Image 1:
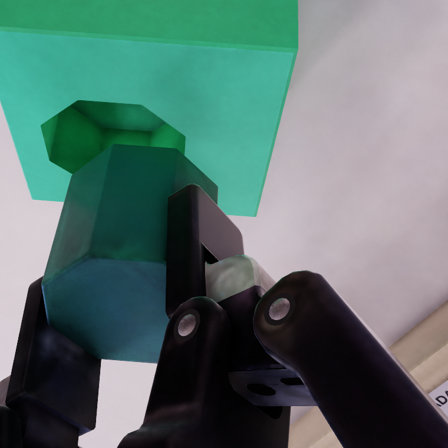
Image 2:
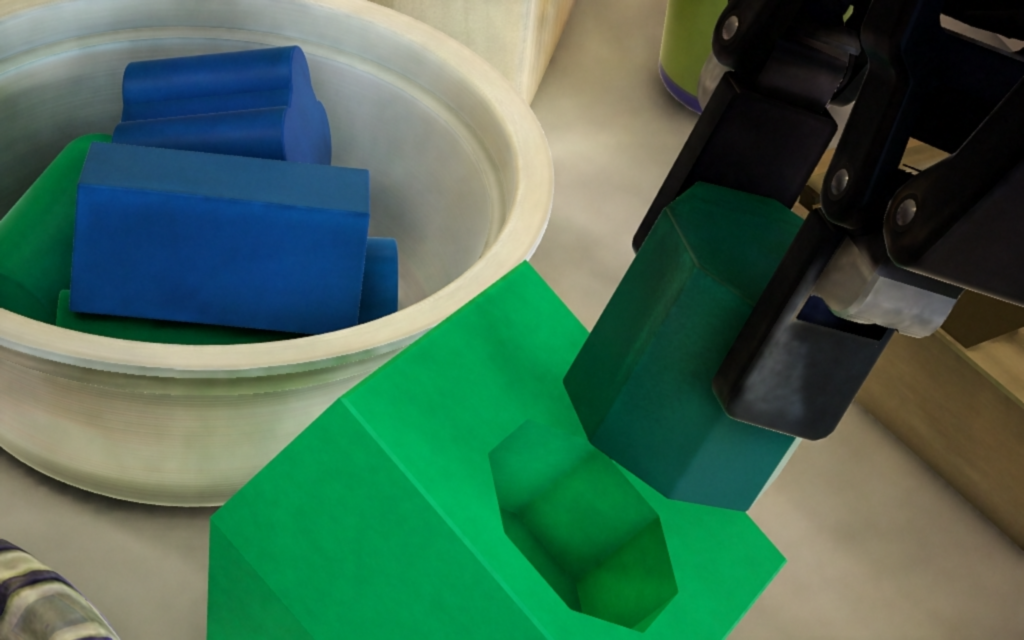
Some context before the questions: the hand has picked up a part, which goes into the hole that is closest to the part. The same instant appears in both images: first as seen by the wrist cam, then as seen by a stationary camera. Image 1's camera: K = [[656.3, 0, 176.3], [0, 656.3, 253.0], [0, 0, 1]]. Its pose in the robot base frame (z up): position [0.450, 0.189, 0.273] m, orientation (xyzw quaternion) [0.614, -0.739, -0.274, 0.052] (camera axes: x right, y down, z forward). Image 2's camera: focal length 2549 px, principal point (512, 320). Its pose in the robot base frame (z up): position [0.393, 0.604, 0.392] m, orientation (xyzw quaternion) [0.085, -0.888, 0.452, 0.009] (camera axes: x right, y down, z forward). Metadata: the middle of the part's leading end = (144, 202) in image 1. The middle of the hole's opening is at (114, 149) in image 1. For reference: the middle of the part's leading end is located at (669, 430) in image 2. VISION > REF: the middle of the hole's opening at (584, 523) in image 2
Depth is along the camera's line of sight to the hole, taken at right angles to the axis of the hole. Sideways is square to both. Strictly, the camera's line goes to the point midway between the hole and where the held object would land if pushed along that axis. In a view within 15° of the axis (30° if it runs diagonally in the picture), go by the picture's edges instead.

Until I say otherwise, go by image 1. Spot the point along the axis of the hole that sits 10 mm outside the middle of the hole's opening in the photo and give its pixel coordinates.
(110, 177)

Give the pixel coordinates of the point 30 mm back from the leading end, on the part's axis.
(132, 285)

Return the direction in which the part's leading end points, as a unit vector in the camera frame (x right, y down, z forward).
[0.07, -0.72, 0.69]

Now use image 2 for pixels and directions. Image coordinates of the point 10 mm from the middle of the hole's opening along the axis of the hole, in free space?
(622, 492)

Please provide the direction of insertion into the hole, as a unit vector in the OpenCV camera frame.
[-0.63, 0.57, 0.52]

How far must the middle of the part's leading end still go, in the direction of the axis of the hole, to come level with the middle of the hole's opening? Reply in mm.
18.9 mm

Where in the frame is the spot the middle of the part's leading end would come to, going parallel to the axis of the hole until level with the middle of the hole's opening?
(598, 489)

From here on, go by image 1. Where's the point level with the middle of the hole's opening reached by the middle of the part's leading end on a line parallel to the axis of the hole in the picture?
(151, 146)

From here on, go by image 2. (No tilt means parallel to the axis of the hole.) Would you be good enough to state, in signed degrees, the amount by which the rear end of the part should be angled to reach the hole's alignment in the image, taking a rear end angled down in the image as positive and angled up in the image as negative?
+16°

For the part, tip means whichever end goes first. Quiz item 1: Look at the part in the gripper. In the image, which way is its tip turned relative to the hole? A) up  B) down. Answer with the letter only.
B

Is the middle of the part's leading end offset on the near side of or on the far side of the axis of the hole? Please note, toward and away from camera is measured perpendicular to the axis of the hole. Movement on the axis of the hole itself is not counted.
far side

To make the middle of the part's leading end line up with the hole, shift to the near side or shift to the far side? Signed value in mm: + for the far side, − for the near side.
-10.5

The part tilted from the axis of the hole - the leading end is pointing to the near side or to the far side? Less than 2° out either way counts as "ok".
ok
